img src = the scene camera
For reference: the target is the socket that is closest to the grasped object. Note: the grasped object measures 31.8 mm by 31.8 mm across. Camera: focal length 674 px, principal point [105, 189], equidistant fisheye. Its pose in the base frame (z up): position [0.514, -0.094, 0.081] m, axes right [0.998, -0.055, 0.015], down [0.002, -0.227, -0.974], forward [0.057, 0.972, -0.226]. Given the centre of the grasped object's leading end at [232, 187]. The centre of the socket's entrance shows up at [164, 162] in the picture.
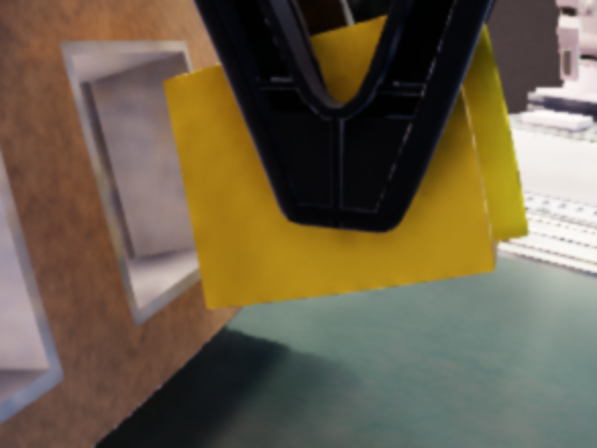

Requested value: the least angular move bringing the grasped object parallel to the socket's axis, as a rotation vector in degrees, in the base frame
[0, 1, 1]

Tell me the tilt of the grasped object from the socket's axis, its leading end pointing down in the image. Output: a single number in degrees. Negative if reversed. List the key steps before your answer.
Leading end at [232, 187]
30 mm back along its center line: [421, 147]
If it were straight, that would be at [421, 148]
The difference has a component of 1.1 px up in the image
At about 7.19 px/mm, that's 1.1 / 7.19 = 0.2 mm
Its rear end leans asin(0.2 / 30) = 0° that way
Answer: 0

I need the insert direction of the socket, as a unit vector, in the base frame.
[-0.78, 0.54, -0.31]

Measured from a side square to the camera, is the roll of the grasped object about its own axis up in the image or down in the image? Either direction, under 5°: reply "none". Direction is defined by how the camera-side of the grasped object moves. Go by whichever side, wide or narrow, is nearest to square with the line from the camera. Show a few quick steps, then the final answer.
Across its leading end, its midline runs from [211, 88] to [250, 287]
Square to the camera, that would run from [210, 87] to [251, 287]
So it's rolled about 1° up in the image
Answer: none

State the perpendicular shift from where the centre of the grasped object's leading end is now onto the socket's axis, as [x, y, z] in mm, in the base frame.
[-1.3, 1.4, 5.8]

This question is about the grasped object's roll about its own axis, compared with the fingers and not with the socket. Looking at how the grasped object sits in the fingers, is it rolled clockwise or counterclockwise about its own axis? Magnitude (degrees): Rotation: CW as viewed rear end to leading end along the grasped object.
Clockwise, 8°

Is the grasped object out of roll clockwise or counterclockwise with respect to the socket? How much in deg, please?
Clockwise, 8°

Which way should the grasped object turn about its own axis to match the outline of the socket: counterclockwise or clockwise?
Counterclockwise

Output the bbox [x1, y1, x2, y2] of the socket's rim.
[71, 51, 232, 309]

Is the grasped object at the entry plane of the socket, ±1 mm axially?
No

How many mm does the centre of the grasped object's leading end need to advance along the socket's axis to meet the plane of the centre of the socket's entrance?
10.6 mm

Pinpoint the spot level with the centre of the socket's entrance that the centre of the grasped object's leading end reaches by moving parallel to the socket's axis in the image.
[172, 199]
